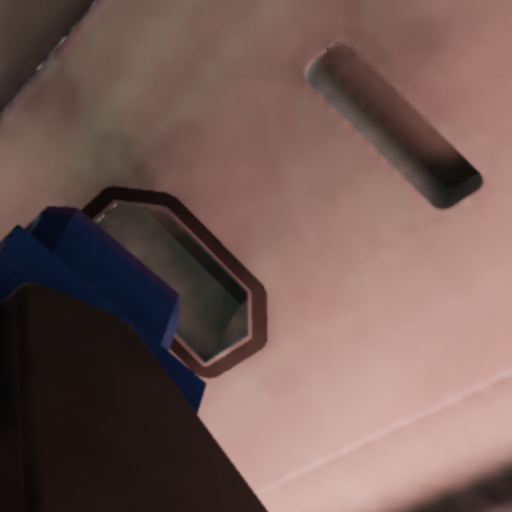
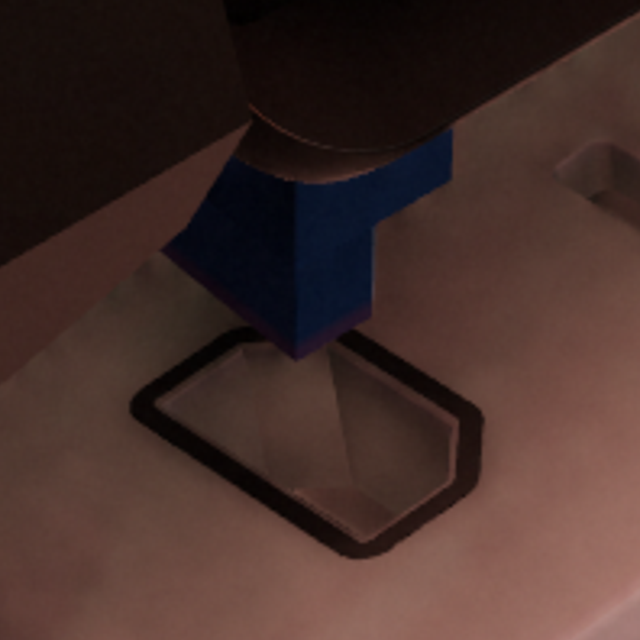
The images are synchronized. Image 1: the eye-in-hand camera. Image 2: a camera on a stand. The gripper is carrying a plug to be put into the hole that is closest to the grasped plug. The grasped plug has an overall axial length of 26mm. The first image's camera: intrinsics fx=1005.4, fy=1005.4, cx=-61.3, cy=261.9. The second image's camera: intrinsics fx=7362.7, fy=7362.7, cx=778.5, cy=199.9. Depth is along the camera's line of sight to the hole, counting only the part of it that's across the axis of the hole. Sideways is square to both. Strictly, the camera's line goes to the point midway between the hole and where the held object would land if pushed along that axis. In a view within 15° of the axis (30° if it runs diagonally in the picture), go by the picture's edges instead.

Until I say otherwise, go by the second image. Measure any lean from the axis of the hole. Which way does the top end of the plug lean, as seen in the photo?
Right
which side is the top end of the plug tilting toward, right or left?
right
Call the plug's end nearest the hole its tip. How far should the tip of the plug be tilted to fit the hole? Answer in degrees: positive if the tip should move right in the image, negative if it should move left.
+8°
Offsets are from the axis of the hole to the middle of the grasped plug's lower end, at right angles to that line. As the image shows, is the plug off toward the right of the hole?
No
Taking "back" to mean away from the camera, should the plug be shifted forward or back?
forward
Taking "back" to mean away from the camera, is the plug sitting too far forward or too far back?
too far back
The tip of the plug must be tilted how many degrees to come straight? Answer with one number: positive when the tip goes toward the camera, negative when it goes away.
+5°
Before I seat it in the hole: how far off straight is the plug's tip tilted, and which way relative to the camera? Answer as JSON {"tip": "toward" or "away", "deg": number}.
{"tip": "away", "deg": 5}
